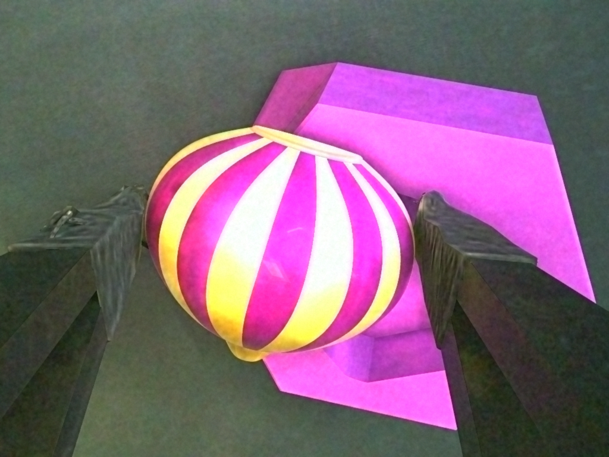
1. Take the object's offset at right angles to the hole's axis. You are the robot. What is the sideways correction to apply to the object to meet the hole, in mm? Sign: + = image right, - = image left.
+27.8 mm

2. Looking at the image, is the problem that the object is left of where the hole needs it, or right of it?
It's left of it.

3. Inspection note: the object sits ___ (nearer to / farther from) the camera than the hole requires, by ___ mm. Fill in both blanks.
Nearer to, 12.3 mm

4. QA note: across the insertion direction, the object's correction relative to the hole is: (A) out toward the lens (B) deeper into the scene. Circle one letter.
B

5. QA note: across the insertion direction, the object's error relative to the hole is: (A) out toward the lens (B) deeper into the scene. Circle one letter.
A

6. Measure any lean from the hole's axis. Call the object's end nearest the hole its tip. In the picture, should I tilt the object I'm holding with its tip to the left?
No

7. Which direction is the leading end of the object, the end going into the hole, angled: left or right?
left

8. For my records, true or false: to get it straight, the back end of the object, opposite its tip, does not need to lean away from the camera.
False
